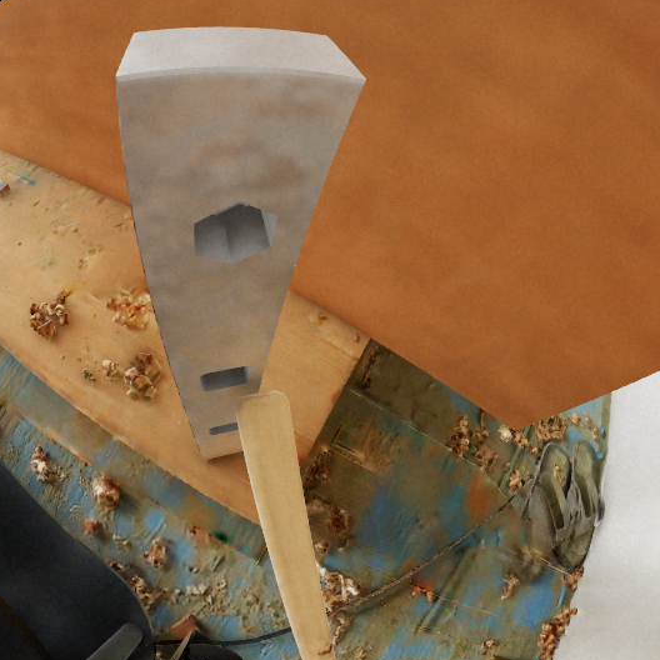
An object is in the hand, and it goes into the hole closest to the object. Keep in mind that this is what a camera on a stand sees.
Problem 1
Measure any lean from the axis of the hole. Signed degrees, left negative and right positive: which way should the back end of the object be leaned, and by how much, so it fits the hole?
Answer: +3.5°
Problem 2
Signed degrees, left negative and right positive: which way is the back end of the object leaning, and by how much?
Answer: -3.5°
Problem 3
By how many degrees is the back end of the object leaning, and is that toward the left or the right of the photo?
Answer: 3.5°, toward the left.
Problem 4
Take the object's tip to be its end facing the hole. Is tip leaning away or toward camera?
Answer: toward
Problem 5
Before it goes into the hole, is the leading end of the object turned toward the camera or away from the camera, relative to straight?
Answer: toward
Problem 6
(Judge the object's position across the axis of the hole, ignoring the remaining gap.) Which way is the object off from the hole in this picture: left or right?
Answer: right
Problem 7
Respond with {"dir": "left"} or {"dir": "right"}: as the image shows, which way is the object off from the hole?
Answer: {"dir": "right"}
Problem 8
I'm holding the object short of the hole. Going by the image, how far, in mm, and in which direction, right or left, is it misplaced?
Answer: 11.4 mm, right
